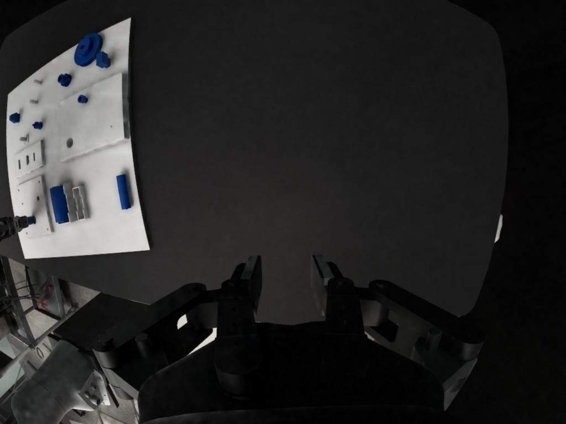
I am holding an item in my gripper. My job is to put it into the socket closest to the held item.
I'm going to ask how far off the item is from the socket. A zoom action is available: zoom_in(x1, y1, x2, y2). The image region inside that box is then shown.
zoom_in(0, 180, 100, 280)
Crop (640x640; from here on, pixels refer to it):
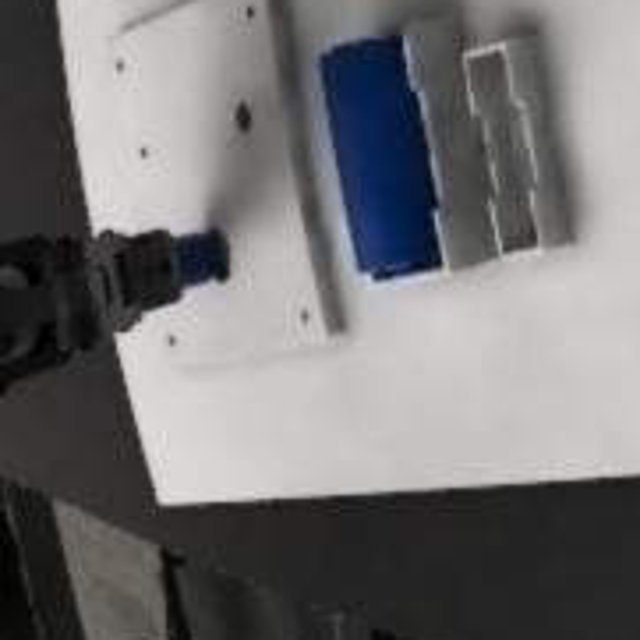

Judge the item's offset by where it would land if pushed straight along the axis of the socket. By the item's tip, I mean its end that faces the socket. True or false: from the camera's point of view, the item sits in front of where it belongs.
False

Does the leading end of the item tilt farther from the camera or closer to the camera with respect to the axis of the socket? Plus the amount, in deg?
15° farther

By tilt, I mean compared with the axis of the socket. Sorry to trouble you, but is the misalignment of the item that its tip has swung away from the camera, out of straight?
Yes

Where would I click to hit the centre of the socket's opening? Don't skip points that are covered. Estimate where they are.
(216, 254)

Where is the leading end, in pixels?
(199, 258)

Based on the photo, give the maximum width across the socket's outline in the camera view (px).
56

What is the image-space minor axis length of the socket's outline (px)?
26

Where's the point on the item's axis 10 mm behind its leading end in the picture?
(181, 262)

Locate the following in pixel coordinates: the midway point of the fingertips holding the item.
(134, 274)

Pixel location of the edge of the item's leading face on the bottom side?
(205, 284)

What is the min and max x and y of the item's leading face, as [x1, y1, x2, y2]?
[183, 231, 216, 284]

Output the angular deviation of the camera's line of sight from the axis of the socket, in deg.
57

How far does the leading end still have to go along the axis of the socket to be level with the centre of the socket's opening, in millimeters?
2.9 mm

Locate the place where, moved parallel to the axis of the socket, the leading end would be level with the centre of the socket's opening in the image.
(206, 256)
